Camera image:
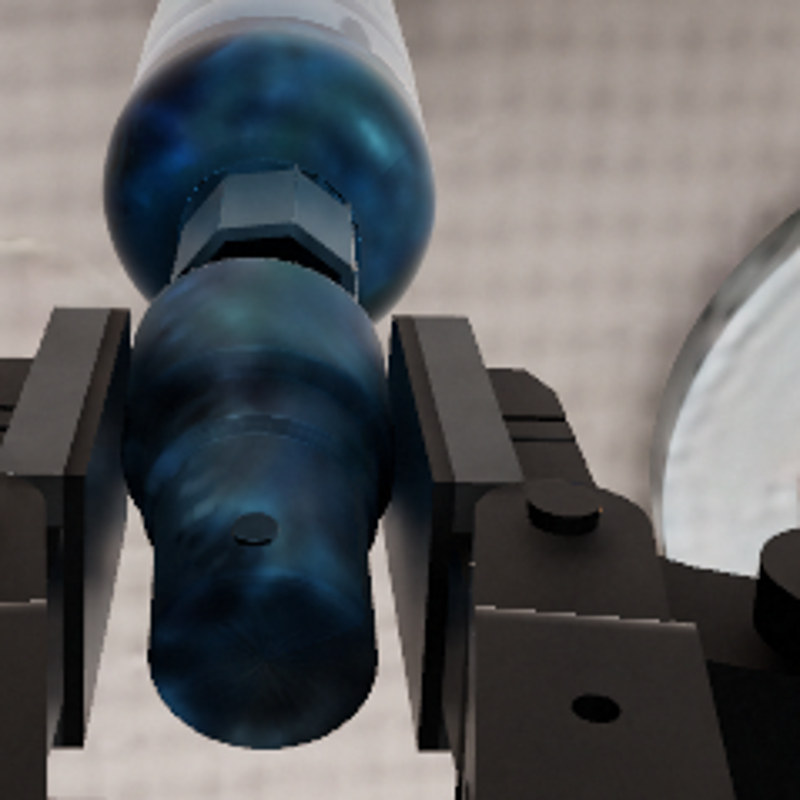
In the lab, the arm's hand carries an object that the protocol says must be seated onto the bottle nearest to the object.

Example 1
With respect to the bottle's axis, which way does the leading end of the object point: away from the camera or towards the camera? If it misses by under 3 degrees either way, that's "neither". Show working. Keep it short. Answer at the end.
If it were straight, the object would be seen about 24° from end-on
It's seen about 32° from end-on
Its tail end leans 32 - 24 = 8° away from the camera, so its leading end points towards the camera
Answer: Towards
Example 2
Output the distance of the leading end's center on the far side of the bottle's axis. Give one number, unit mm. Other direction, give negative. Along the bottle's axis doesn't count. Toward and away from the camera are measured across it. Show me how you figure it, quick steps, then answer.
Leading end at (258, 363), bottle at (265, 313)
Gap along the axis ≈ 1.6 mm
Pushed straight on, it lands at (259, 356)
Its miss has a component of 43.6 px away from the camera
Scale that way ≈ 9.52 px/mm
Offset = 43.6 / 9.52 = 4.6 mm
Answer: 4.6
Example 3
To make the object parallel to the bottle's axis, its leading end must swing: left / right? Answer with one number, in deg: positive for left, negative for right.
-1
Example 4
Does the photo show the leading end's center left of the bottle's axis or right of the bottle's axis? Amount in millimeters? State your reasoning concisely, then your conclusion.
Leading end at (258, 363), bottle at (265, 313)
Gap along the axis ≈ 1.6 mm
Pushed straight on, it lands at (259, 356)
Its miss has a component of 4.3 px left
Scale that way ≈ 10.32 px/mm
Offset = 4.3 / 10.32 = 0.4 mm
Answer: 0.4 mm left
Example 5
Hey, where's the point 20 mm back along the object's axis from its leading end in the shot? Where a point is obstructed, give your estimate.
(254, 488)
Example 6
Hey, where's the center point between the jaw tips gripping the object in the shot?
(259, 440)
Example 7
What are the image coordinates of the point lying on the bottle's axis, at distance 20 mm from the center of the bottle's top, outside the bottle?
(261, 404)
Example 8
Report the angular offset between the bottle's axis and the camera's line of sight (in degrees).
23
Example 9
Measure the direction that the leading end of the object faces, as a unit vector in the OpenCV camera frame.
[-0.03, -0.41, 0.91]
